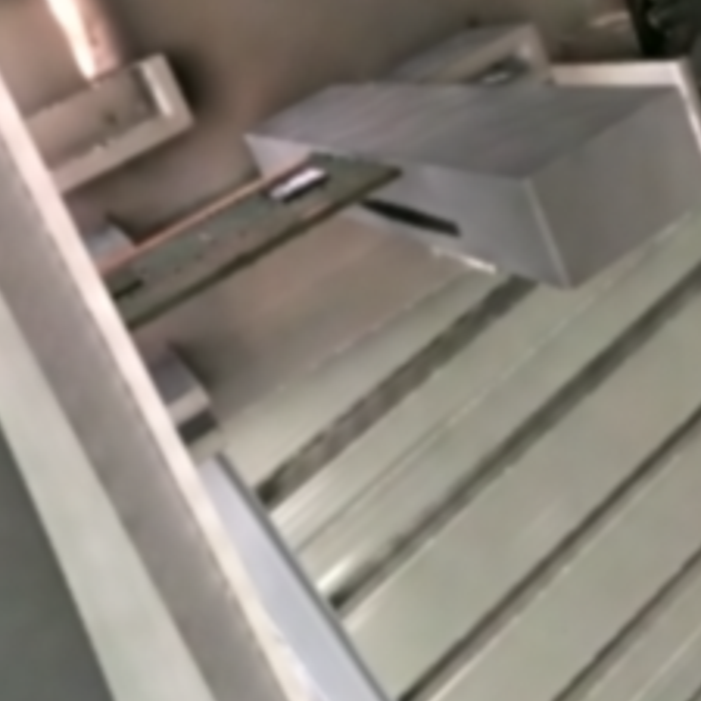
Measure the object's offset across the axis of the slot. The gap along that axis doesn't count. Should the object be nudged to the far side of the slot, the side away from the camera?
No
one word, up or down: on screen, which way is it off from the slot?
up
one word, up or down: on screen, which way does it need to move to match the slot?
down
